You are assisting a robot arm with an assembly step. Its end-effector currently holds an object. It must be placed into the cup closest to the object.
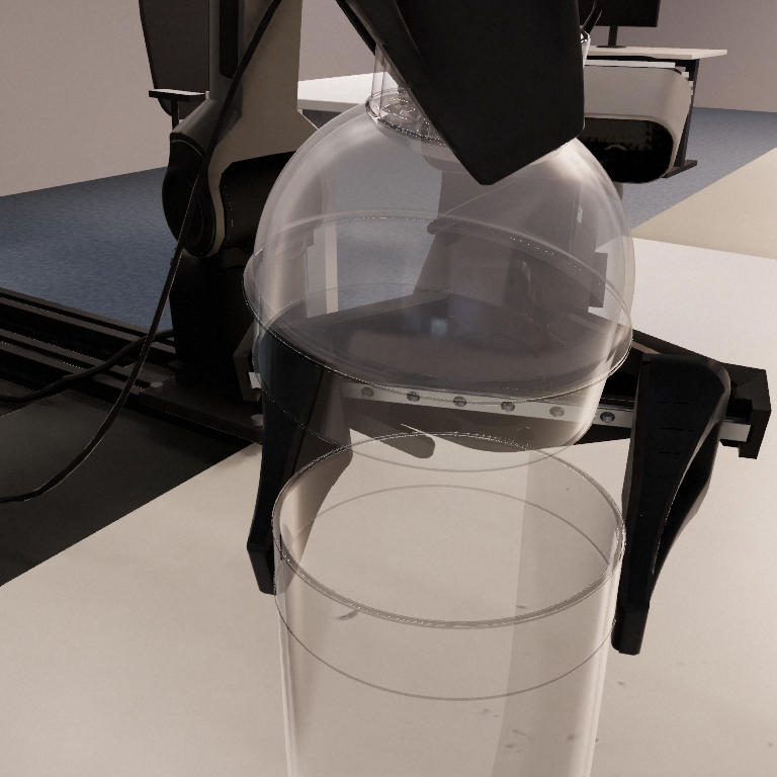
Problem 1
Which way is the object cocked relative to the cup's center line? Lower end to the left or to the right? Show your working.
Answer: Lower end at (426, 363)
30 mm back along its center line: (446, 245)
If it were straight, that would be at (429, 238)
The difference has a component of 17.4 px to the right
At about 4.58 px/mm, that's 17.4 / 4.58 = 3.8 mm
Its top leans asin(3.8 / 30) = 7° that way, so its lower end points to the left
Final answer: Left
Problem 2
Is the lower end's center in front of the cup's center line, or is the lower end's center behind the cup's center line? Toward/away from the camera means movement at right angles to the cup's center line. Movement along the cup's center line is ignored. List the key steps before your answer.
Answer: Lower end at (426, 363), cup at (446, 511)
Gap along the axis ≈ 37.1 mm
Pushed straight in, it lands at (422, 498)
Its miss has a component of 12.1 px away from the viewer
Scale that way ≈ 2.14 px/mm
Offset = 12.1 / 2.14 = 5.7 mm
Final answer: Behind
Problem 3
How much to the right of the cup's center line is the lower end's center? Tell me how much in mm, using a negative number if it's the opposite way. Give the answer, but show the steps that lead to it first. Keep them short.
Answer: Lower end at (426, 363), cup at (446, 511)
Gap along the axis ≈ 37.1 mm
Pushed straight in, it lands at (422, 498)
Its miss has a component of 24.4 px to the left
Scale that way ≈ 4.0 px/mm
Offset = 24.4 / 4.0 = 6.1 mm
Final answer: -6.1
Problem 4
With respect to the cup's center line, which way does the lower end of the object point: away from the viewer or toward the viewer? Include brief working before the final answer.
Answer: If it were straight, the object would be seen about 67° from end-on
It's seen about 59° from end-on
Its top leans 67 - 59 = 8° toward the viewer, so its lower end points away from the viewer
Final answer: Away
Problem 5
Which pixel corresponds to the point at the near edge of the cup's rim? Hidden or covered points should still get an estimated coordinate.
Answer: (445, 621)
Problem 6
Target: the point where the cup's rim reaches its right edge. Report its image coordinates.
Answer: (616, 518)
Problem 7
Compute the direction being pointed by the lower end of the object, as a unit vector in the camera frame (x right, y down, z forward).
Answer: [-0.12, 0.83, 0.54]
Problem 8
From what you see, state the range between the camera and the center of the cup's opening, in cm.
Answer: 21.3 cm
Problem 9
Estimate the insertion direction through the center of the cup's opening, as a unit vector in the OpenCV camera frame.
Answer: [-0.01, 0.91, 0.41]
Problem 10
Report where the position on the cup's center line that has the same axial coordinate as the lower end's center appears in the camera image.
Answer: (452, 373)
